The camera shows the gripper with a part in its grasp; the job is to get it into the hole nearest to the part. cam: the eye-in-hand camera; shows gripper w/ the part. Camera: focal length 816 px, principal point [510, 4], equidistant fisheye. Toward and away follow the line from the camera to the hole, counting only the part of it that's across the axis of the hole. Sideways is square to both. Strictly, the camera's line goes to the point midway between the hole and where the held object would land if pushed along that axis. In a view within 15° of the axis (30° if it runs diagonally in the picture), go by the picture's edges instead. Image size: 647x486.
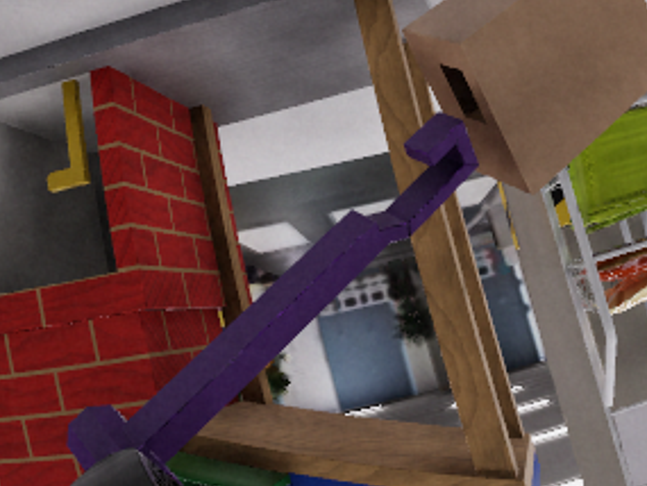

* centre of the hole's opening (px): [463, 94]
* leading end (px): [459, 138]
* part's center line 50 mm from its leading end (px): [306, 288]
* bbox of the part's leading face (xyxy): [437, 110, 480, 165]
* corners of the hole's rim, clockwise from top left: [439, 63], [461, 69], [487, 124], [465, 117]
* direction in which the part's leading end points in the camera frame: [0.60, -0.55, 0.59]
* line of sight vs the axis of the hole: 67°
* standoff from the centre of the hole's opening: 8.8 mm
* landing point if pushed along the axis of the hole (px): [486, 116]
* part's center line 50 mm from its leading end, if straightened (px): [287, 273]
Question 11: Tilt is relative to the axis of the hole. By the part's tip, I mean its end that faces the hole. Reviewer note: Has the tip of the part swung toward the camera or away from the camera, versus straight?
The tip has swung 6° away from the camera.
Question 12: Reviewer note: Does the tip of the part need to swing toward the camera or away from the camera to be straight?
The tip needs to swing 6° toward the camera.
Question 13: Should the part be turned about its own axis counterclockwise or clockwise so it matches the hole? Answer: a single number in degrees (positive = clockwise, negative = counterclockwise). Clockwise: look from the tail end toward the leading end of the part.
-11
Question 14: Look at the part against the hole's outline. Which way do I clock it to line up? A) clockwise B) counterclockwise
B
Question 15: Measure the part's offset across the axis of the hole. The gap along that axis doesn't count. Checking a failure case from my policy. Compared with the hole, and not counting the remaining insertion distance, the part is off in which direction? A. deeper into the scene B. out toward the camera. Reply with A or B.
B
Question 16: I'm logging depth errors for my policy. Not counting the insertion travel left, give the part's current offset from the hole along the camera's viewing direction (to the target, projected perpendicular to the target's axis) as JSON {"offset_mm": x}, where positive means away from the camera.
{"offset_mm": -2.8}
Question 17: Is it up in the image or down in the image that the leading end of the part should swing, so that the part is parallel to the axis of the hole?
down
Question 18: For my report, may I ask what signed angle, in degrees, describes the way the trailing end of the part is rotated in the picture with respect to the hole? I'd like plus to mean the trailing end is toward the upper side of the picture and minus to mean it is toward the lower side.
-5°
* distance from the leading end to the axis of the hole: 8.0 mm
